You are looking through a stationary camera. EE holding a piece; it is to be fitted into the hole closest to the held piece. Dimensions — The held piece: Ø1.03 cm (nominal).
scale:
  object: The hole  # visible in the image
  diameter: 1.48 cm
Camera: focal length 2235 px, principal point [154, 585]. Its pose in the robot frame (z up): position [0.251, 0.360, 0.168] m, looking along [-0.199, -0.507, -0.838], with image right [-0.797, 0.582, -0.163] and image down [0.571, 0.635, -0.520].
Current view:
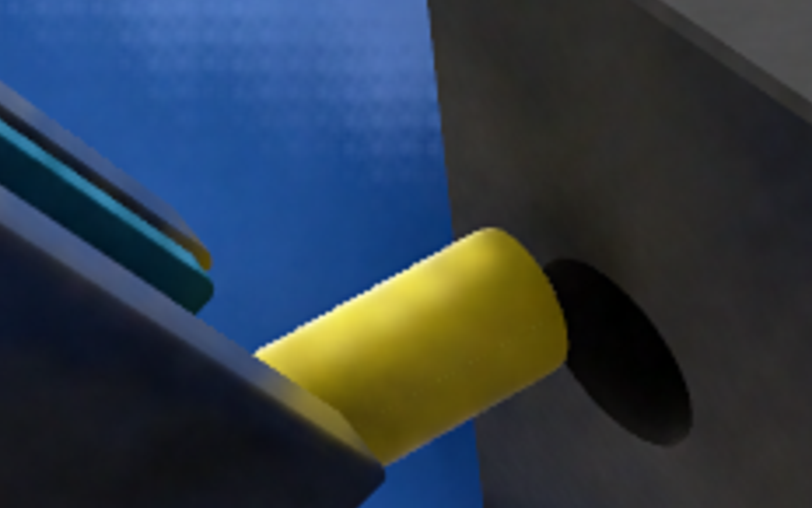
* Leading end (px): [524, 296]
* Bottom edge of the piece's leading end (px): [564, 365]
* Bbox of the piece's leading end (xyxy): [478, 223, 572, 367]
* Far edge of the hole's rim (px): [575, 378]
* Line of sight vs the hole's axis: 66 deg
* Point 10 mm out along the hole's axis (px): [497, 437]
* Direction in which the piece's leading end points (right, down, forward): [0.86, -0.48, 0.19]
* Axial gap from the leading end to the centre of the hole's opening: 3.9 mm
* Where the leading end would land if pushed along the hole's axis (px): [571, 263]
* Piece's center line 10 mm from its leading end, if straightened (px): [404, 382]

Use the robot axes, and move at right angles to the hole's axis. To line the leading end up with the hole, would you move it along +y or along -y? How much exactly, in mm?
4.1 mm +y

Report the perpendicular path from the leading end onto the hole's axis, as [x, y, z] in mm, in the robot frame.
[0.0, 4.1, -5.7]

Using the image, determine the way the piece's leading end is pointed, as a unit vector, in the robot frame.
[-0.99, 0.09, -0.05]

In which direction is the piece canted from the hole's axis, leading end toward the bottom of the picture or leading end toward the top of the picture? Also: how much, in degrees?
6 deg down

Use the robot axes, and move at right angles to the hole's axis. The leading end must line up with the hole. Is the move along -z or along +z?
-z

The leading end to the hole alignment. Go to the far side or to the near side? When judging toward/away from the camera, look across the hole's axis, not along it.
Far side

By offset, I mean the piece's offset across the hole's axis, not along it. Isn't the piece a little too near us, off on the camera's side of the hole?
Yes
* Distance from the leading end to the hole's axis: 7.0 mm
